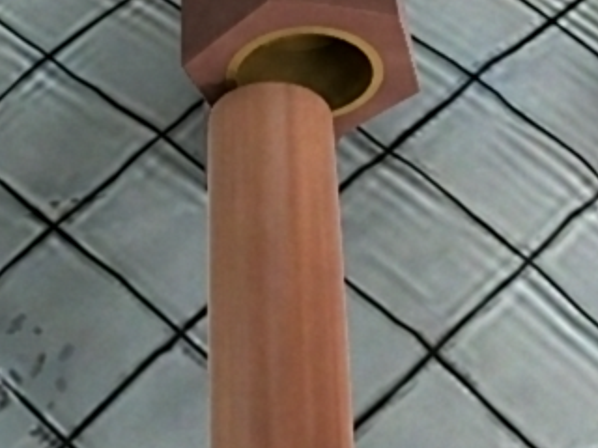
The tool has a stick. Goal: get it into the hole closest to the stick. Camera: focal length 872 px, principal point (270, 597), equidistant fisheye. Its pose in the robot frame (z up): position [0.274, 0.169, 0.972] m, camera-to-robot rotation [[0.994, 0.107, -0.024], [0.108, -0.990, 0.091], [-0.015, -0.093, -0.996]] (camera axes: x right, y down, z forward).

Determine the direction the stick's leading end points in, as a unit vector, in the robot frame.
[-0.14, 0.99, -0.03]

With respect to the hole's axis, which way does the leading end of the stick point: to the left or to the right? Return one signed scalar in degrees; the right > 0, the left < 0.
1

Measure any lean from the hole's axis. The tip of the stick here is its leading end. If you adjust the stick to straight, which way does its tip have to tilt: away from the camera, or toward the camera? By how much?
Toward the camera, 2 degrees

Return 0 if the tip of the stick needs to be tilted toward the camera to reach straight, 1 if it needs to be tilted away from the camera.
0

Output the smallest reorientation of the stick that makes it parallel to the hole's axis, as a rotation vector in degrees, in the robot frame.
[2, 0, 1]

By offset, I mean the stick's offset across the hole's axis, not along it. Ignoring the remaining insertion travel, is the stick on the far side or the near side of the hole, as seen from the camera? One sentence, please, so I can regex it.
It is on the far side.

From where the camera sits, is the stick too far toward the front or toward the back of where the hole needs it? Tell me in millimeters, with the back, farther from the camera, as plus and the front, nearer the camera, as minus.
+7 mm

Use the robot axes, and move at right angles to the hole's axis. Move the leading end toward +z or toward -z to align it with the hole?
+z

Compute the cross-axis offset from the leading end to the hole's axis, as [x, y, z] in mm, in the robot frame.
[7.4, 1.2, 7.4]
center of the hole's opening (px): (304, 77)
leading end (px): (270, 116)
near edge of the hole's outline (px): (302, 33)
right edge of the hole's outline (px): (373, 73)
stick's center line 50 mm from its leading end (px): (277, 321)
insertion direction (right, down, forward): [-0.05, -0.99, 0.09]
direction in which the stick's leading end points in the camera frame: [-0.03, -0.99, 0.12]
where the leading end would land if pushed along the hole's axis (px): (269, 99)
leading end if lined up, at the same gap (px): (306, 94)
